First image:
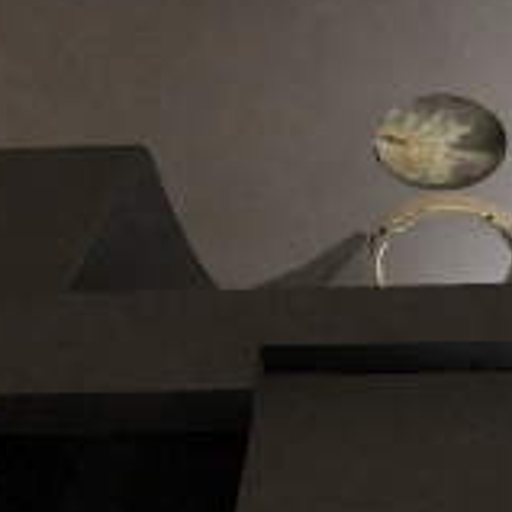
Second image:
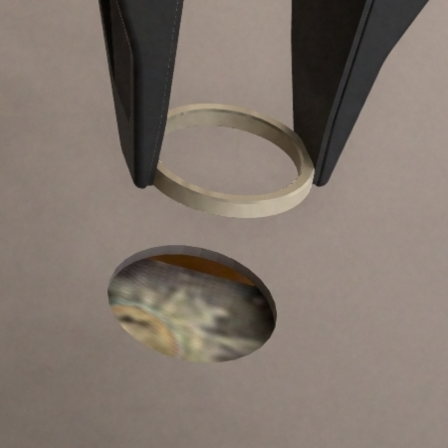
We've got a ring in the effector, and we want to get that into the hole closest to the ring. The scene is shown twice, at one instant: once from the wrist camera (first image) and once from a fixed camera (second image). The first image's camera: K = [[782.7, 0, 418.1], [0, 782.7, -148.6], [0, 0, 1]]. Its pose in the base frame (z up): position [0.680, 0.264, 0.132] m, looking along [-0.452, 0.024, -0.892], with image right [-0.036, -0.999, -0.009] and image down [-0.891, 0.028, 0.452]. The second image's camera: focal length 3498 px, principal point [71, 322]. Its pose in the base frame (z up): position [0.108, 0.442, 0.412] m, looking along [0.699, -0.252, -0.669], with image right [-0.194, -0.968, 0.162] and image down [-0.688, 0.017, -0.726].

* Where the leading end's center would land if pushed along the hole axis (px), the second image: [193, 292]
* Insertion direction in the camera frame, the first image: [0.01, -0.45, 0.89]
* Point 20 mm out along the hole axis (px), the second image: [213, 219]
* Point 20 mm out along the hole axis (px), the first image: [441, 221]
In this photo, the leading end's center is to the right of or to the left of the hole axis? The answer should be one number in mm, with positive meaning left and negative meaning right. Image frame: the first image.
-0.8
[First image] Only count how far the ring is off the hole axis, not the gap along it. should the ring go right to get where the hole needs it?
no
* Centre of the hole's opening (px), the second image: [192, 303]
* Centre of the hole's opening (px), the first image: [440, 144]
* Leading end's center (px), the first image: [446, 255]
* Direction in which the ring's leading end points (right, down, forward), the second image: [-0.14, 0.80, 0.59]
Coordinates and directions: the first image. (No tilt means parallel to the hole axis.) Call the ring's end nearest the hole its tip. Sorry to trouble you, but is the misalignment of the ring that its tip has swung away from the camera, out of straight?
Yes
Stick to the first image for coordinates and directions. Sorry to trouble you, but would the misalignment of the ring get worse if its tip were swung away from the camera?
Yes
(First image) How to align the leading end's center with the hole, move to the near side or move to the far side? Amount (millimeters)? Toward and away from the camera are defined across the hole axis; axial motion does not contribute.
2.7 mm to the far side
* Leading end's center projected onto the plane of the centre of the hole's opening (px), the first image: [443, 136]
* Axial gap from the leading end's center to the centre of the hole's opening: 29.4 mm
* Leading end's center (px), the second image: [225, 167]
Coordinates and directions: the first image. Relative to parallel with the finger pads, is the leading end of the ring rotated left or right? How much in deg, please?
Hard to tell from this view: probably between 17° left and 26° right. A closer look or another angle would help.
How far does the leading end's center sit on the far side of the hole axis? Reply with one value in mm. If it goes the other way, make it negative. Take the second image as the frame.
+2.8
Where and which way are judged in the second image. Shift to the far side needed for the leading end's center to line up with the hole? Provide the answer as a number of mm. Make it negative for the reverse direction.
-2.8
